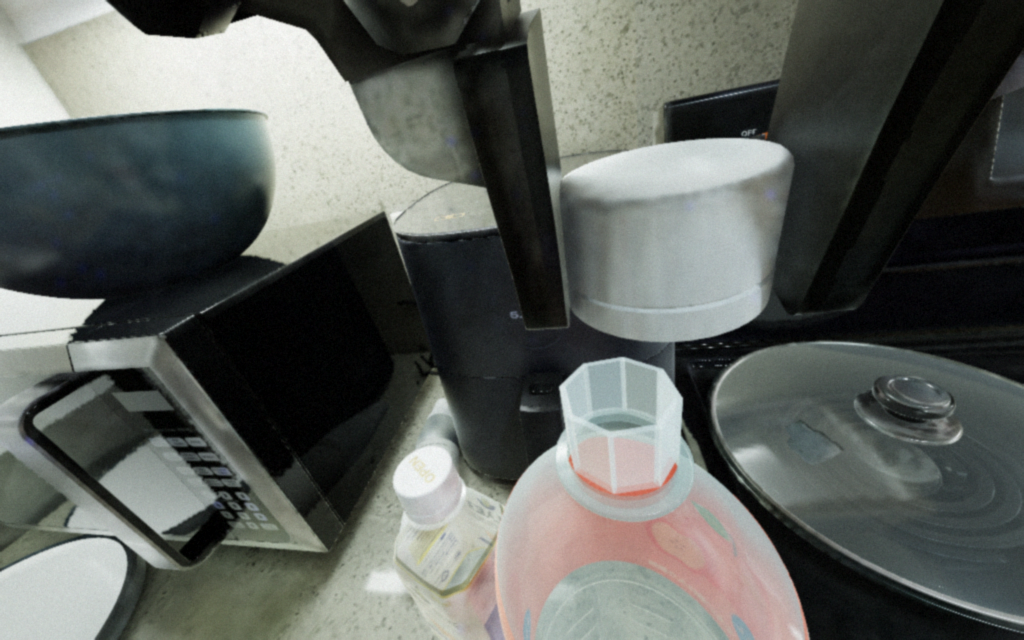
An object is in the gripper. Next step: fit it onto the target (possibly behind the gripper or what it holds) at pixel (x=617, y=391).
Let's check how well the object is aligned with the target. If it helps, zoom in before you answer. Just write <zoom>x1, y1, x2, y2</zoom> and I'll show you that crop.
<zoom>430, 0, 990, 560</zoom>
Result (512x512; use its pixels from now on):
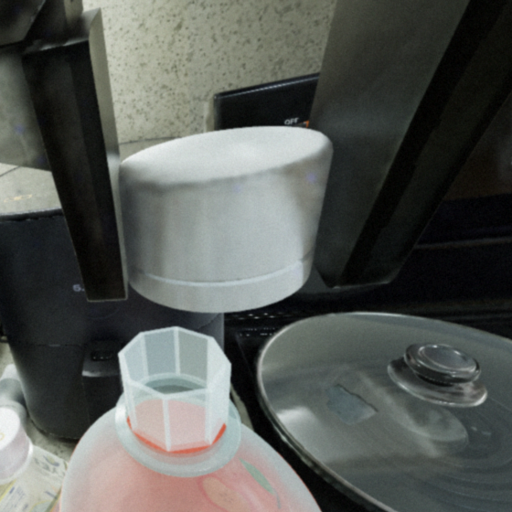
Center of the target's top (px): (171, 358)
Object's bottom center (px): (209, 263)
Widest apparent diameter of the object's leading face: 184 px
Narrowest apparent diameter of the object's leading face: 87 px
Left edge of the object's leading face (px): (126, 268)
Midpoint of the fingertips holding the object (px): (211, 258)
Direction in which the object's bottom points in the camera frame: [0.22, 0.82, 0.53]
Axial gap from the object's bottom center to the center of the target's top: 25.9 mm
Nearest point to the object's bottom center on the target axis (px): (165, 260)
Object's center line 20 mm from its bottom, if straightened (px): (210, 149)
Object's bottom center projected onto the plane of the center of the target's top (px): (207, 367)
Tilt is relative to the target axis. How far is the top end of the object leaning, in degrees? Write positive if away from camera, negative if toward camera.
-4°
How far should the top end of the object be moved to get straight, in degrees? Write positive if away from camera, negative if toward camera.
+4°
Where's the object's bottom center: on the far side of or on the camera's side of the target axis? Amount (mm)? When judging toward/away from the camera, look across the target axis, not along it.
Camera's side, 2.5 mm
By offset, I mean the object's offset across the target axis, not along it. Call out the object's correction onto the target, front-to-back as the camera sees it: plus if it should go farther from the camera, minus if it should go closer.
+2.5 mm
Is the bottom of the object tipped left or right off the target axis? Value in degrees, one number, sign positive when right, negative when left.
1
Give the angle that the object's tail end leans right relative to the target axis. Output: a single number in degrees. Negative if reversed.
-1
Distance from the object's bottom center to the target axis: 8.4 mm
